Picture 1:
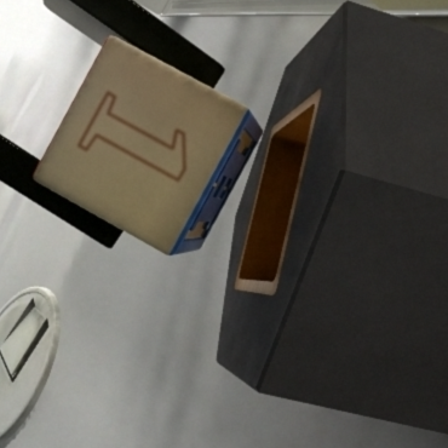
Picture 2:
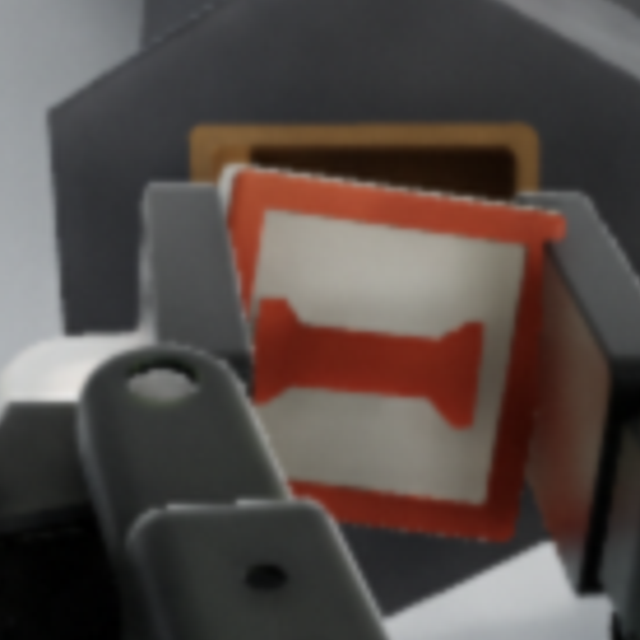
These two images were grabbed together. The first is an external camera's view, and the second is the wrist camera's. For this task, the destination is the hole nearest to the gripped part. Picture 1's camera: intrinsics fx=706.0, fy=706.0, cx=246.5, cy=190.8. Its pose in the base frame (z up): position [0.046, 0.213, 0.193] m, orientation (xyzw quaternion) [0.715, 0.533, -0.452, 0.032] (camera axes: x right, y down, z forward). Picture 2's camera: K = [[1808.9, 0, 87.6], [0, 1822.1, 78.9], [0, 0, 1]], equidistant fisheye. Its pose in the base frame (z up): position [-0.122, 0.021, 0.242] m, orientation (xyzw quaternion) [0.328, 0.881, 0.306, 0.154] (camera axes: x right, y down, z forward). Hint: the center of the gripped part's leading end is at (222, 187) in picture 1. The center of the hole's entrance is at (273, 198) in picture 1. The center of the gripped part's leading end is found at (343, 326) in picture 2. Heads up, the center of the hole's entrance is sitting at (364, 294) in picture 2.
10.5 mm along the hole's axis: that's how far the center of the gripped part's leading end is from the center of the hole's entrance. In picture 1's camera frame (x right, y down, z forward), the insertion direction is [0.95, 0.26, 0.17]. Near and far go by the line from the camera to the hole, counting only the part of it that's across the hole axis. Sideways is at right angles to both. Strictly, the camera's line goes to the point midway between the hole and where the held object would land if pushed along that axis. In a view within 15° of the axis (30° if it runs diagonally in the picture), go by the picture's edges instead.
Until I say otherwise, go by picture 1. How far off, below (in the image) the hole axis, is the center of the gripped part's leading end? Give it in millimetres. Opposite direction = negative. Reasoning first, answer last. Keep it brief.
Leading end at (222, 187), hole at (273, 198)
Gap along the axis ≈ 10.5 mm
Pushed straight in, it lands at (272, 201)
Its miss has a component of 2.4 px down in the image
Scale that way ≈ 4.95 px/mm
Offset = 2.4 / 4.95 = 0.5 mm
Answer: 0.5

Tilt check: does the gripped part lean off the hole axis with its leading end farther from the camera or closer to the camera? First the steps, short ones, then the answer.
If it were straight, the gripped part would be seen about 82° from end-on
It's seen about 99° from end-on
Its back end leans 99 - 82 = 17° farther from the camera, so its leading end points closer to the camera
Answer: closer

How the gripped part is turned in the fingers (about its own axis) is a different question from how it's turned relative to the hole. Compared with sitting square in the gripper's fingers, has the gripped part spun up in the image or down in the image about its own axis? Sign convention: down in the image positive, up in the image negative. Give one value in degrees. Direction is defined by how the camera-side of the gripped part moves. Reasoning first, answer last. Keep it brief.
Across its leading end, its midline runs from (186, 255) to (259, 120)
Square in the fingers, that would run from (184, 255) to (260, 122)
So it's rolled about 7° down in the image
Answer: 7

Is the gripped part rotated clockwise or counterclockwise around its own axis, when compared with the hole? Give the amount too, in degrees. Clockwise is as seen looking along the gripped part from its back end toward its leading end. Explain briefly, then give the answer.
Across its leading end, its midline runs from (186, 255) to (259, 120)
Matched to the hole, that would run from (184, 254) to (260, 123)
So it's rolled about 10° clockwise
Answer: 10° clockwise

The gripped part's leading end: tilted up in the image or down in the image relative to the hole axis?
down

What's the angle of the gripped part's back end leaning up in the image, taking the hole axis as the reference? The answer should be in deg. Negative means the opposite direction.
13

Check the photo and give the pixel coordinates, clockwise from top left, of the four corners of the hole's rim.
(272, 135), (316, 100), (274, 281), (237, 280)

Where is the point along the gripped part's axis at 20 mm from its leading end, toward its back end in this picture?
(137, 141)

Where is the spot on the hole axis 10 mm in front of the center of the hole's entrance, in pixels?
(226, 186)

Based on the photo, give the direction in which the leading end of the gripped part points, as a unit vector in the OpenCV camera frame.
[0.87, 0.47, -0.12]

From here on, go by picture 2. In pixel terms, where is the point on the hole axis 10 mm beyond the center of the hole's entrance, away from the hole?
(349, 324)

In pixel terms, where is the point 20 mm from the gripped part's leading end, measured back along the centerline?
(364, 343)

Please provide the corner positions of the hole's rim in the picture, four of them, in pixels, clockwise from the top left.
(207, 145), (516, 145), (517, 440), (222, 430)

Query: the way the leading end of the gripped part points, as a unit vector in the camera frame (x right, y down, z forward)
[0.04, 0.06, 1.00]

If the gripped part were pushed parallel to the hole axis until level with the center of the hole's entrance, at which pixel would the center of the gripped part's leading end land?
(360, 295)
